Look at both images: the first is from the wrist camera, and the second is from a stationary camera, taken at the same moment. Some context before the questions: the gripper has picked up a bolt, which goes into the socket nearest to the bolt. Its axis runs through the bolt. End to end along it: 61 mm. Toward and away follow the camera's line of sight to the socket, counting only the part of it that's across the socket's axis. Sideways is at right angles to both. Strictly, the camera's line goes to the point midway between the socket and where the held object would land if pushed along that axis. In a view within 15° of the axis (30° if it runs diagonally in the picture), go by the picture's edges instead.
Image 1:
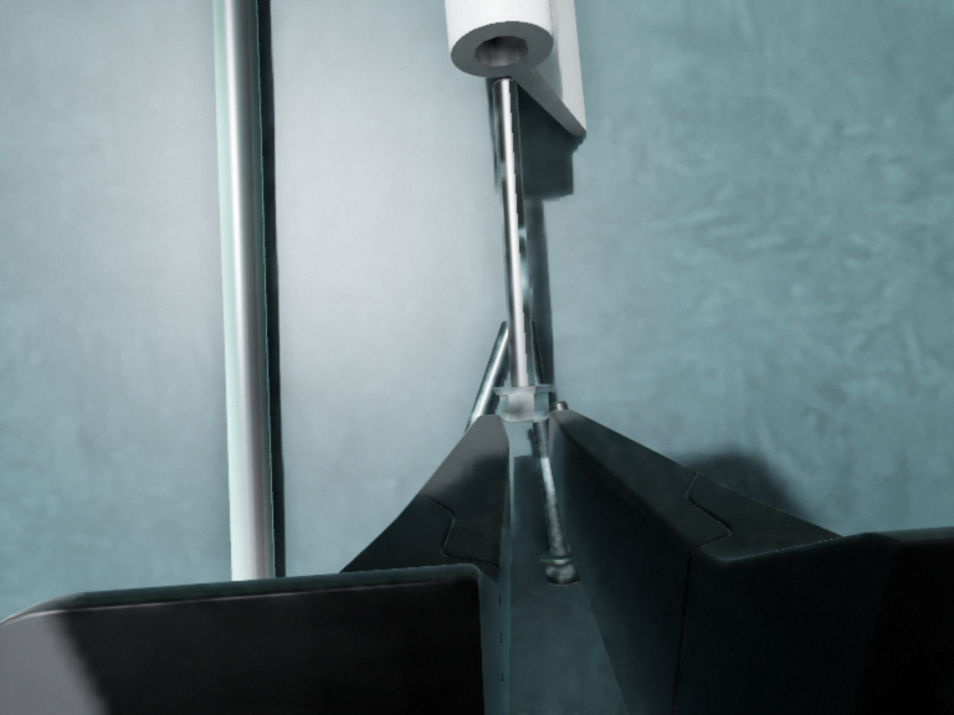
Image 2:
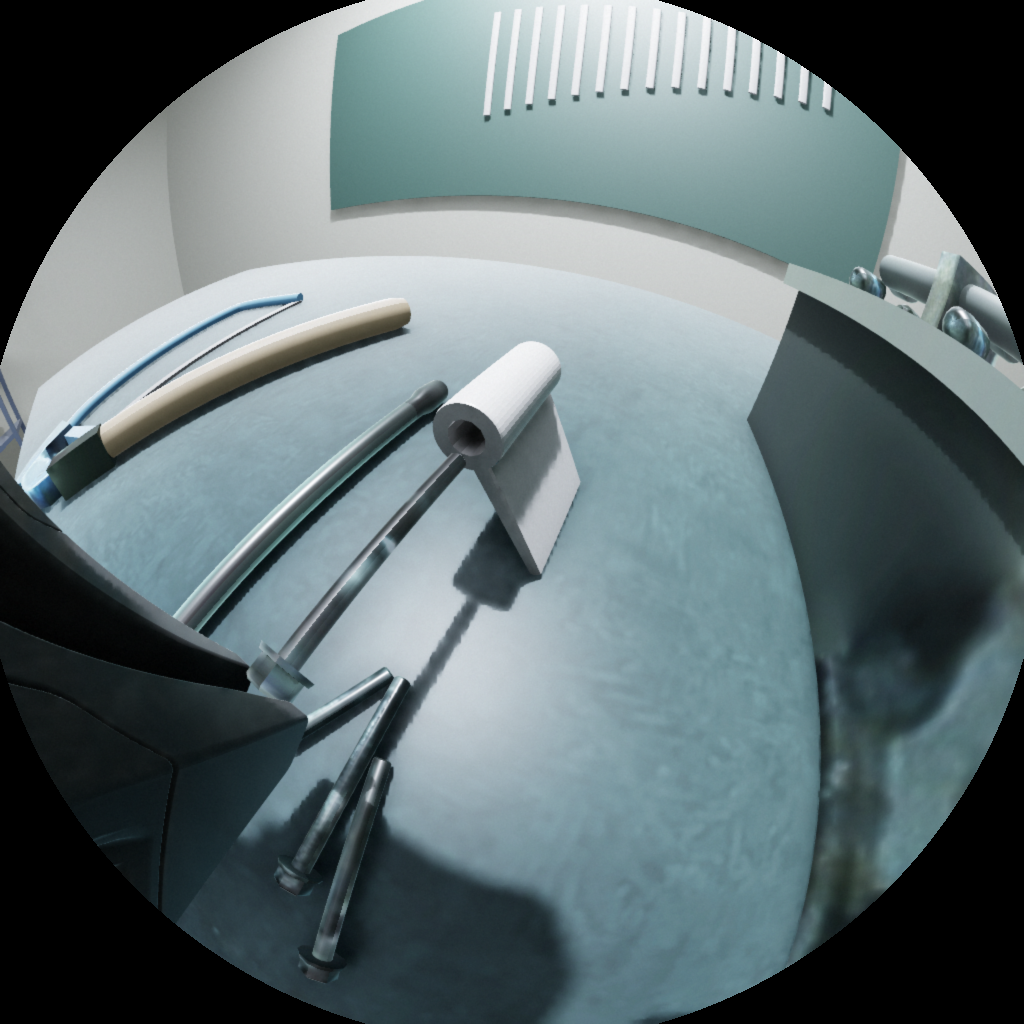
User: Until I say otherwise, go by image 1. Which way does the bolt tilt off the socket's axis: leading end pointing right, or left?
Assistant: Right
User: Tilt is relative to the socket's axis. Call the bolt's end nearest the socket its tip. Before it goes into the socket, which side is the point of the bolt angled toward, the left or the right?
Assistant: It's angled toward the right.
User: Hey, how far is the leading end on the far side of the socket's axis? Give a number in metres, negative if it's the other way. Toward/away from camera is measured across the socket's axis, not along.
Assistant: 0.0032
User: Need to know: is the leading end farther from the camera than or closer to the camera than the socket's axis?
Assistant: Farther
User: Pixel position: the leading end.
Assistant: [504, 83]
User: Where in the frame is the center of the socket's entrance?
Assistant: [501, 51]
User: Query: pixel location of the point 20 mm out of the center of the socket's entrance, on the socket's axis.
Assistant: [512, 164]
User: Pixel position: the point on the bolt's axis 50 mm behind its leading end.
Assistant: [521, 361]
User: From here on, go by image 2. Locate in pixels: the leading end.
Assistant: [458, 459]
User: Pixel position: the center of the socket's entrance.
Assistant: [466, 438]
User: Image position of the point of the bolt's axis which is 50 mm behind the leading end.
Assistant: [303, 642]
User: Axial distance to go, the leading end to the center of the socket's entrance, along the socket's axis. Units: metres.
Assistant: 0.0040 m
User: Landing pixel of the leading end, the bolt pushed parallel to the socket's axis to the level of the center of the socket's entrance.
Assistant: [467, 450]
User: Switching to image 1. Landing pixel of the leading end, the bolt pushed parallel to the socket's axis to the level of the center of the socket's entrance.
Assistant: [502, 61]
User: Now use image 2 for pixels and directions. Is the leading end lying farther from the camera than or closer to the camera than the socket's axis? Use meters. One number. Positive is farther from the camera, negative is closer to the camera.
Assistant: 0.0025
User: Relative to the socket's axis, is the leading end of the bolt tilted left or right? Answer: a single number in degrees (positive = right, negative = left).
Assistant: 1
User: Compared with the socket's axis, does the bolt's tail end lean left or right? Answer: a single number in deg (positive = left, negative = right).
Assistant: 1
